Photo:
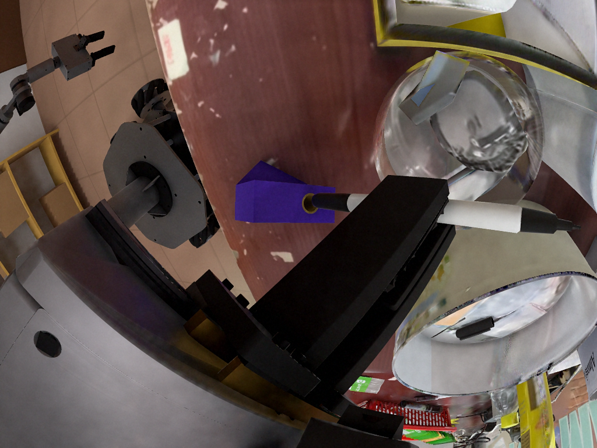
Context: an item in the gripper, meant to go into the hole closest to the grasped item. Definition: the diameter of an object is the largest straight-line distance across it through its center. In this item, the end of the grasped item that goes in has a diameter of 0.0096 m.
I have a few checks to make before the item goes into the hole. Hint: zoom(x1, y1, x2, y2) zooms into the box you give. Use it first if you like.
zoom(280, 160, 380, 260)
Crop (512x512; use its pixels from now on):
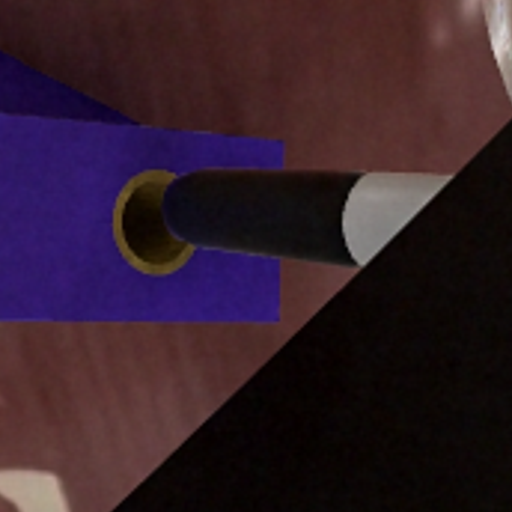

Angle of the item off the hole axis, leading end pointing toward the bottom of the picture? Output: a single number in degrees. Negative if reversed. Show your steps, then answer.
Leading end at (181,206)
20 mm back along its center line: (308,215)
If it were straight, that would be at (290,203)
The difference has a component of 12.5 px toward the bottom of the picture
At about 9.58 px/mm, that's 12.5 / 9.58 = 1.3 mm
Its tail end leans asin(1.3 / 20) = 4° that way, so its leading end points toward the top of the picture
Answer: -4

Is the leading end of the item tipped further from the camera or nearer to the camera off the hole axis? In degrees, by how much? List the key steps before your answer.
If it were straight, the item would be seen about 35° from end-on
It's seen about 42° from end-on
Its tail end leans 42 - 35 = 7° further from the camera, so its leading end points nearer to the camera
Answer: nearer, 7°

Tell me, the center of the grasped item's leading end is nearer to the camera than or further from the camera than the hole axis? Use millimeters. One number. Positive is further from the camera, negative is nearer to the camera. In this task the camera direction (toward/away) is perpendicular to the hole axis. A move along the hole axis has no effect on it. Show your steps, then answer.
Leading end at (181,206), hole at (157,222)
Gap along the axis ≈ 9.2 mm
Pushed straight in, it lands at (138,208)
Its miss has a component of 19.0 px nearer to the camera
Scale that way ≈ 6.82 px/mm
Offset = 19.0 / 6.82 = 2.8 mm
Answer: -2.8
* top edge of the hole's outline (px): (156,179)
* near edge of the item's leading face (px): (155,207)
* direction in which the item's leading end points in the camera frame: [-0.62, -0.11, 0.78]
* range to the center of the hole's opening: 16.2 cm
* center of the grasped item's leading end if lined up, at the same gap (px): (201,221)
